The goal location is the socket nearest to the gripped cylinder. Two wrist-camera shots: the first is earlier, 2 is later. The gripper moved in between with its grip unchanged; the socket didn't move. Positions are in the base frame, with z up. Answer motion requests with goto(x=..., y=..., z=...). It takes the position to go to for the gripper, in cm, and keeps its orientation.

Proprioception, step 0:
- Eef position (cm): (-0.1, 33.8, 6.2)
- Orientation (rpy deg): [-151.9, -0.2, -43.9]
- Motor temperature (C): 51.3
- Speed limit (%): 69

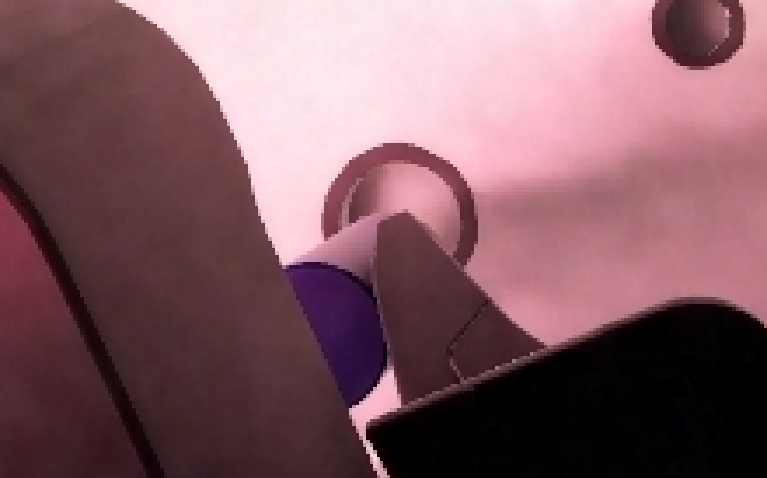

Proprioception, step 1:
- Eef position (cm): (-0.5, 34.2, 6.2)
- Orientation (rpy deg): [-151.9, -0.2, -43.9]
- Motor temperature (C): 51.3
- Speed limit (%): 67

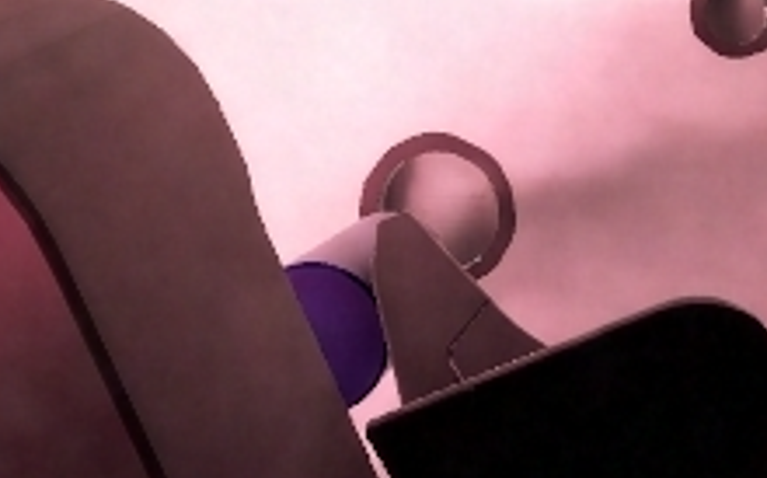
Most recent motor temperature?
51.3 C
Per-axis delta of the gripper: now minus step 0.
(-0.4, 0.4, 0.0)
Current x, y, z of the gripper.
(-0.5, 34.2, 6.2)
